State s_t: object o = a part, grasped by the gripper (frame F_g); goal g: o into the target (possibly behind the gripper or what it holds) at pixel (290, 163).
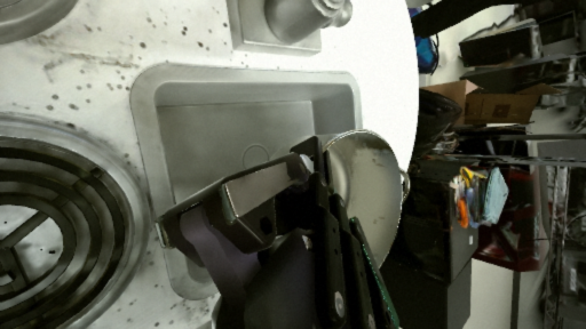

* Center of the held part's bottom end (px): (303, 198)
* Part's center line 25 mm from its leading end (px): (322, 204)
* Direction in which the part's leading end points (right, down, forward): [-0.61, -0.12, 0.78]
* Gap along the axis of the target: 25 mm
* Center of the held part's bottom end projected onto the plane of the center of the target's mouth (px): (287, 194)
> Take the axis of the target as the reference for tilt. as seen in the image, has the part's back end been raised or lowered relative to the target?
it's been lowered.
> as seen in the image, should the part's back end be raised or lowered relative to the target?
it should be raised.
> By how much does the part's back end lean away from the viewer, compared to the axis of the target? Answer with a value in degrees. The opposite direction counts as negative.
-1
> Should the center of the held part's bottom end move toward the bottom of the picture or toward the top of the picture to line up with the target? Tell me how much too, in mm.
Up, 31 mm
